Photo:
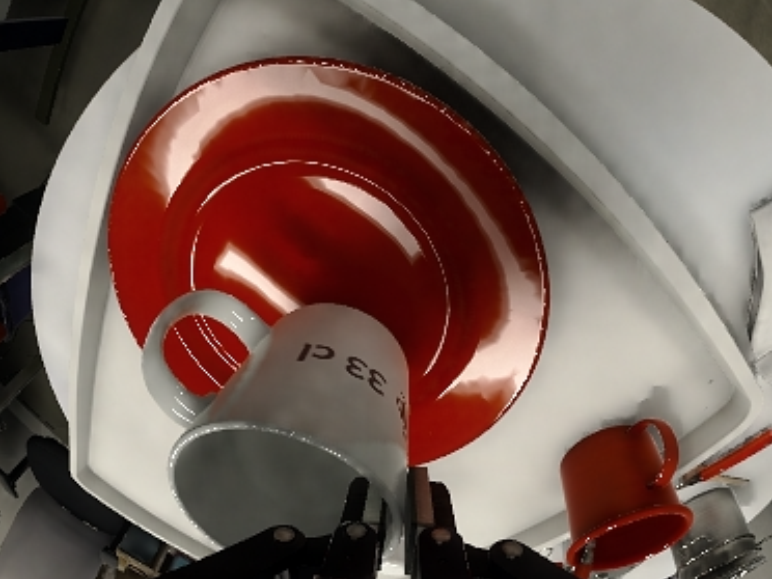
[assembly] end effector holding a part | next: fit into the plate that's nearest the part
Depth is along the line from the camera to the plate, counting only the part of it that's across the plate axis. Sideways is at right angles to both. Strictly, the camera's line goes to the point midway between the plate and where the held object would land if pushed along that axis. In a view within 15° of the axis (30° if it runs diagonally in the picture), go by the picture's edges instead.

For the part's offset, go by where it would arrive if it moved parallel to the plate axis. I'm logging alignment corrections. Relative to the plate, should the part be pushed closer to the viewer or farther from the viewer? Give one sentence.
It should be pushed closer to the viewer.
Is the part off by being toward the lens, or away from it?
Away from the lens, 9.9 mm.
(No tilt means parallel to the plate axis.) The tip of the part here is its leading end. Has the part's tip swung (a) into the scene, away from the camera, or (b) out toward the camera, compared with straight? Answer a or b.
a
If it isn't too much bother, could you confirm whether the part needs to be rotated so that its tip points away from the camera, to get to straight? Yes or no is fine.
No
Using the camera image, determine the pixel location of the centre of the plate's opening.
(280, 314)
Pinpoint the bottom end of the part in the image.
(331, 376)
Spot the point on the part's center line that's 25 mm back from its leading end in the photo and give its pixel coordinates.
(321, 403)
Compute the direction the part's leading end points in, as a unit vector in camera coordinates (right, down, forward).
[0.05, -0.34, 0.94]
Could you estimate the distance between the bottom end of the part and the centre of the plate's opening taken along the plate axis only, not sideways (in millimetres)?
14.6
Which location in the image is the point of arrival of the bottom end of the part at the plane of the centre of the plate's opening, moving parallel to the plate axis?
(338, 359)
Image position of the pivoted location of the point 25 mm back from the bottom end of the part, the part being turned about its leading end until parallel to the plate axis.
(319, 411)
